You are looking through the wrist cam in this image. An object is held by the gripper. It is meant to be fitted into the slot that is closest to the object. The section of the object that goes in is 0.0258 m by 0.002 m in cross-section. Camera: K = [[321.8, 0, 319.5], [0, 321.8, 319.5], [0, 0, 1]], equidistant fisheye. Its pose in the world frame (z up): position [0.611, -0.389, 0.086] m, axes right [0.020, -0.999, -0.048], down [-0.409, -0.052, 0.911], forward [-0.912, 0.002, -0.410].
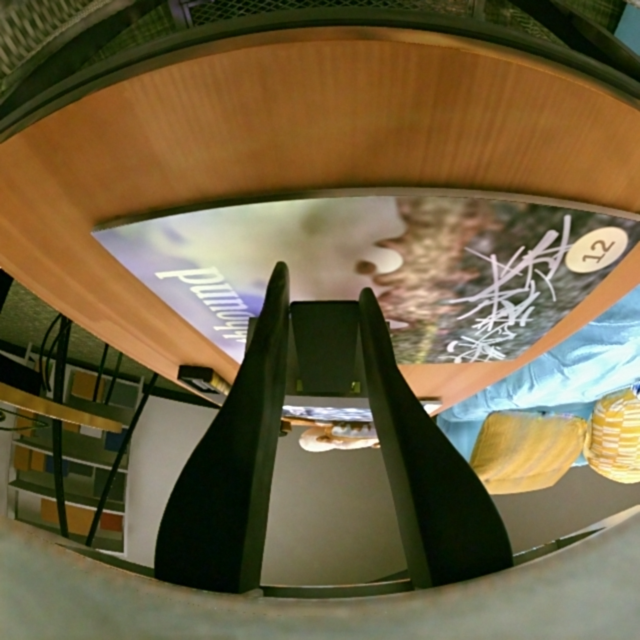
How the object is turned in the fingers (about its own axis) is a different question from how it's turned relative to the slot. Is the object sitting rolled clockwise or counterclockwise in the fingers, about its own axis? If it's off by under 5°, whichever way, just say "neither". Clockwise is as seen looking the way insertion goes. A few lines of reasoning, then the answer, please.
Across its leading end, its midline runs from (303, 390) to (351, 390)
Square in the fingers, that would run from (303, 390) to (351, 390)
So it's rolled about 0°
Answer: neither
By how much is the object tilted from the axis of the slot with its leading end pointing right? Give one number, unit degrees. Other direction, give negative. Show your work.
Leading end at (327, 390)
50 mm back along its center line: (325, 331)
If it were straight, that would be at (329, 364)
The difference has a component of 3.6 px left
At about 2.55 px/mm, that's 3.6 / 2.55 = 1.4 mm
Its rear end leans asin(1.4 / 50) = 2° that way, so its leading end points right
Answer: 2
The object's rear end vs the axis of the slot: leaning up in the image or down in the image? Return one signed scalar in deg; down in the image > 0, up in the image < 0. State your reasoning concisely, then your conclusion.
Leading end at (327, 390)
50 mm back along its center line: (325, 331)
If it were straight, that would be at (329, 364)
The difference has a component of 34.3 px up in the image
At about 2.41 px/mm, that's 34.3 / 2.41 = 14.2 mm
Its rear end leans asin(14.2 / 50) = 16° that way, so its leading end points down in the image
Answer: -16
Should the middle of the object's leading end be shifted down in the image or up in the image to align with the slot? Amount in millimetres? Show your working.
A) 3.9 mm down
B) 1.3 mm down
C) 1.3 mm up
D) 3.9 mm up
Leading end at (327, 390), slot at (328, 386)
Gap along the axis ≈ 7.3 mm
Pushed straight in, it lands at (327, 393)
Its miss has a component of 6.8 px down in the image
Scale that way ≈ 1.76 px/mm
Offset = 6.8 / 1.76 = 3.9 mm
Answer: D
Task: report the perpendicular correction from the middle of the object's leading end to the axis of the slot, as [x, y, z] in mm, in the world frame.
[0.0, -0.3, -3.9]
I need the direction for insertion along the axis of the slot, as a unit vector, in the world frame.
[-1.00, -0.03, 0.00]
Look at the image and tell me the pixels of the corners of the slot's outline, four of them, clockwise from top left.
(302, 381), (354, 382), (354, 391), (302, 389)
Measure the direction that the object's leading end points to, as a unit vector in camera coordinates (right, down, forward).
[0.04, 0.65, 0.76]
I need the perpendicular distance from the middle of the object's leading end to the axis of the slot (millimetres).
3.9
